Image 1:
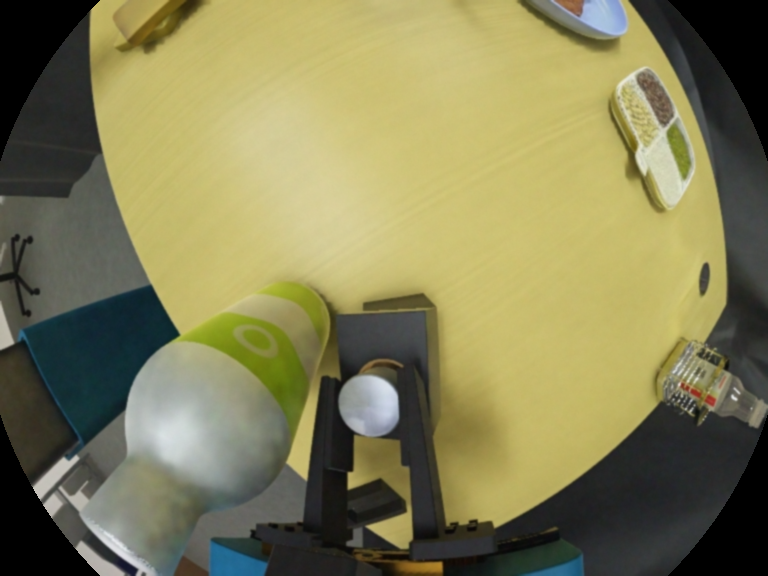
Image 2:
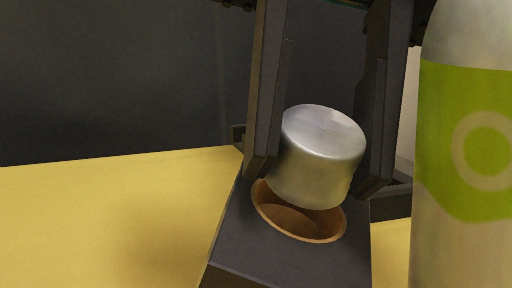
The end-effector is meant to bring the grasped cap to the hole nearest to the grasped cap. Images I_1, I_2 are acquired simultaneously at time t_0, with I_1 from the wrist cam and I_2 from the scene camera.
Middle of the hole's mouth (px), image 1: (385, 390)
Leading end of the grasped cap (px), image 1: (382, 394)
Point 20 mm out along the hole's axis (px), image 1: (371, 403)
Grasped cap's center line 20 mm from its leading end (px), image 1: (370, 405)
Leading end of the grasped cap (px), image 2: (304, 181)
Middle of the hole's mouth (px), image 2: (299, 206)
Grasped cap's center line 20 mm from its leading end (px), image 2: (321, 134)
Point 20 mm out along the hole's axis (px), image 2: (321, 160)
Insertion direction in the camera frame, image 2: [-0.32, 0.80, 0.50]
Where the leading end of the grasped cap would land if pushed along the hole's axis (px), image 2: (292, 206)
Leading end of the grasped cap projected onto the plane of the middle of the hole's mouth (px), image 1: (389, 388)
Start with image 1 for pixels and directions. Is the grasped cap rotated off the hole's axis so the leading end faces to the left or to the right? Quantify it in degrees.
Left, 5.0 degrees
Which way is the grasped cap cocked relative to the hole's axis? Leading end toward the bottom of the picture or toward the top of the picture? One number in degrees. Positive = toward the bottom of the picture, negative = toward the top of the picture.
6.0
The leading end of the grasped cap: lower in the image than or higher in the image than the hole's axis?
Higher
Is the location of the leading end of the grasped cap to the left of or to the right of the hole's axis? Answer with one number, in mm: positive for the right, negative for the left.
2.1
